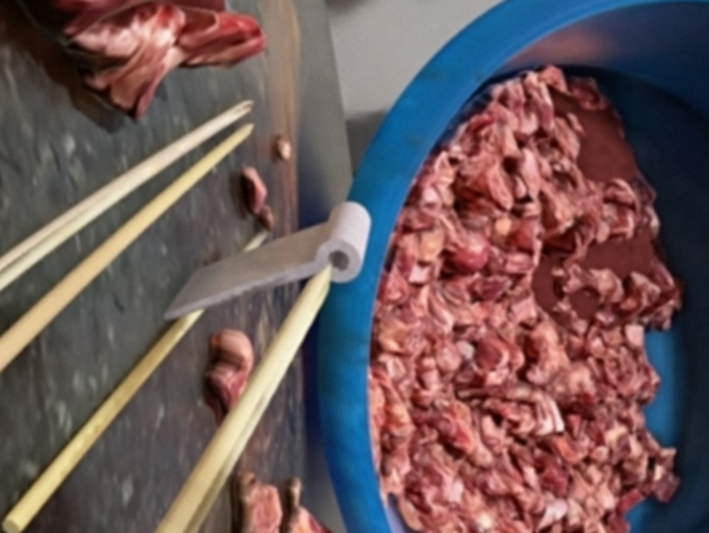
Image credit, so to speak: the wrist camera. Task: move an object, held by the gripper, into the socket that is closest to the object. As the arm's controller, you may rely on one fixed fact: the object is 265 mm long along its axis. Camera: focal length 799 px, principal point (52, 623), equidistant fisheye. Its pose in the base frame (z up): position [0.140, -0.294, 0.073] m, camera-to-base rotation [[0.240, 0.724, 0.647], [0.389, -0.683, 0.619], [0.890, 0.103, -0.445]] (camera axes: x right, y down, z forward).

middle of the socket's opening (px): (338, 261)
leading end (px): (330, 265)
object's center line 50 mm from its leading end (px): (281, 350)
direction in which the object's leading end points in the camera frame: [0.46, -0.67, 0.58]
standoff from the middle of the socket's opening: 7 mm
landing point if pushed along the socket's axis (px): (333, 256)
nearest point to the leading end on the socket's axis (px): (335, 270)
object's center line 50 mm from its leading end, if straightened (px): (302, 350)

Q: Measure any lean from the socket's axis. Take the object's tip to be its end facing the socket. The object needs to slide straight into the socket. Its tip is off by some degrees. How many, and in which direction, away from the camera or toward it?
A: 2 degrees, toward the camera.

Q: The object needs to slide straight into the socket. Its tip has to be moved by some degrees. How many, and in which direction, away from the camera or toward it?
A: 2 degrees, away from the camera.

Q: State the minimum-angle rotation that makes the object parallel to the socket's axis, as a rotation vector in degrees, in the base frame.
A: [-5, 0, 0]

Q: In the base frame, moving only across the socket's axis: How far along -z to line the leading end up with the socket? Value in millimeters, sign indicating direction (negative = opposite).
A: -1

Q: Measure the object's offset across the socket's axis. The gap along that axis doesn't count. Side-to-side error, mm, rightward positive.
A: -2 mm

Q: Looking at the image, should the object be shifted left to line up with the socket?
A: No

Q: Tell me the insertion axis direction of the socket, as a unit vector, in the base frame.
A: [0.00, 1.00, 0.00]

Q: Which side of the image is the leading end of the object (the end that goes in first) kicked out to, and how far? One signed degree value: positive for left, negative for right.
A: -4°

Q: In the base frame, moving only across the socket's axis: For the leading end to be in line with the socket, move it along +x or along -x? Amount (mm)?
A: +x, 1 mm
